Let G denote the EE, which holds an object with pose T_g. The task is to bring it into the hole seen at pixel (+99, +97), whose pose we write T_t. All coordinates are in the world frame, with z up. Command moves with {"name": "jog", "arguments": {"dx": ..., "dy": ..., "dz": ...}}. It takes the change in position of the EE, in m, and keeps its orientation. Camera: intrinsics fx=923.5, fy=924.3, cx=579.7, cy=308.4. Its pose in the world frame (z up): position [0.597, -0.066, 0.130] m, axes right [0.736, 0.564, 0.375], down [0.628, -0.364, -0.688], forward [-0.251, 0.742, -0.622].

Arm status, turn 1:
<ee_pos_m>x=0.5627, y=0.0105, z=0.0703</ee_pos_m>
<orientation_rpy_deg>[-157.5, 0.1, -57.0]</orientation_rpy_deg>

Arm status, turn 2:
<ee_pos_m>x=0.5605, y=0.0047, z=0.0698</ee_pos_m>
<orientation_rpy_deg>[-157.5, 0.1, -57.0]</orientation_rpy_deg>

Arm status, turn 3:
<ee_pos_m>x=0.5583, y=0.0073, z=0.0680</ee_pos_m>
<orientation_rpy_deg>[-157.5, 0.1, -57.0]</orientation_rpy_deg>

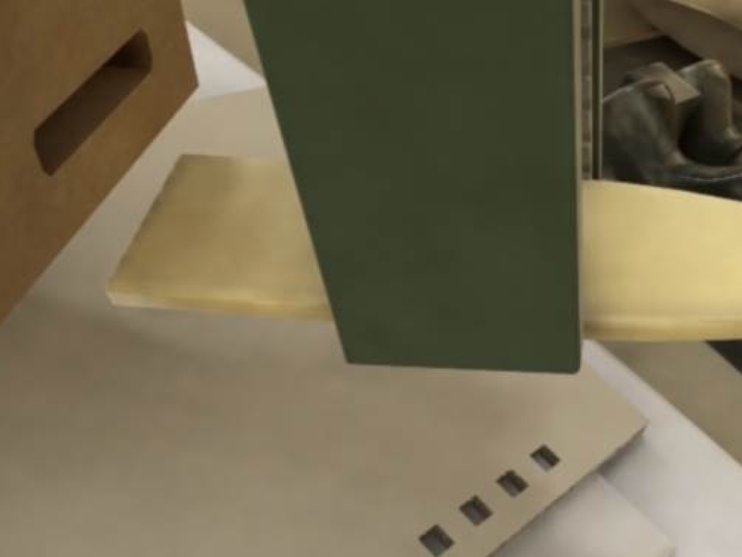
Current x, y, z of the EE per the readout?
x=0.5583, y=0.0073, z=0.0680

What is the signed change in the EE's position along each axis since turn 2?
x=-0.0022, y=0.0026, z=-0.0018

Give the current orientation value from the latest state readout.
[-157.5, 0.1, -57.0]
